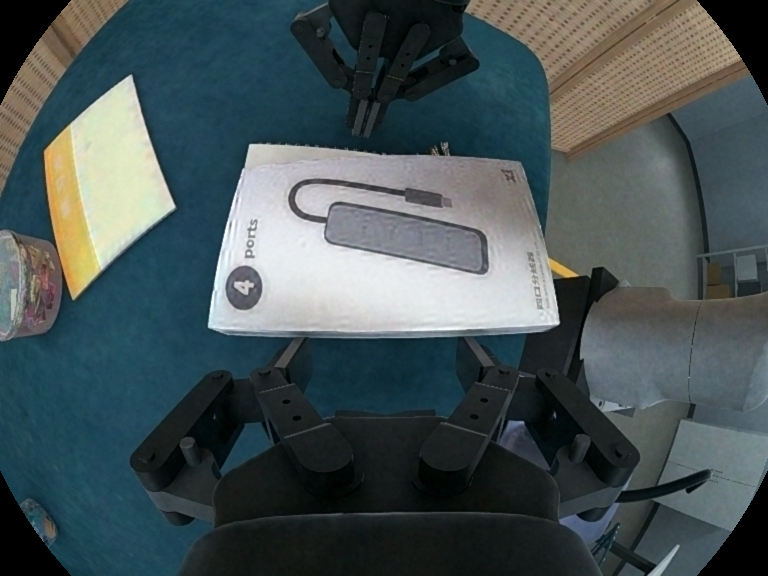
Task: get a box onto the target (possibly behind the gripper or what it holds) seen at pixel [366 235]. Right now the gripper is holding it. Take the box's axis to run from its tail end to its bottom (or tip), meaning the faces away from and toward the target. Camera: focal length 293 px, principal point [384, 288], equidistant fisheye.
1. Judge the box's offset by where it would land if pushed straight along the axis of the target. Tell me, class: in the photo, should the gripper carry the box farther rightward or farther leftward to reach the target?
It should carry it farther leftward.
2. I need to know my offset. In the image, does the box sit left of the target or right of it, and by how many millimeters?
Right of it, 1.7 mm
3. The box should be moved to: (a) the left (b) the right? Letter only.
a
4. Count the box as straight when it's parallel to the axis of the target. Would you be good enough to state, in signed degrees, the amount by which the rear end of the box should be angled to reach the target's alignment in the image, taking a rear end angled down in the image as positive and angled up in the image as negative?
+15.1°
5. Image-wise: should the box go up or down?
Up
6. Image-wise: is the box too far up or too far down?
Too far down
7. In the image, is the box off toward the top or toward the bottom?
Bottom
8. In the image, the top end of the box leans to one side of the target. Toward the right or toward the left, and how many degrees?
Toward the left, 14.9°
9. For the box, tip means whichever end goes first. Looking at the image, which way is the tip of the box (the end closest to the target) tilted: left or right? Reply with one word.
right
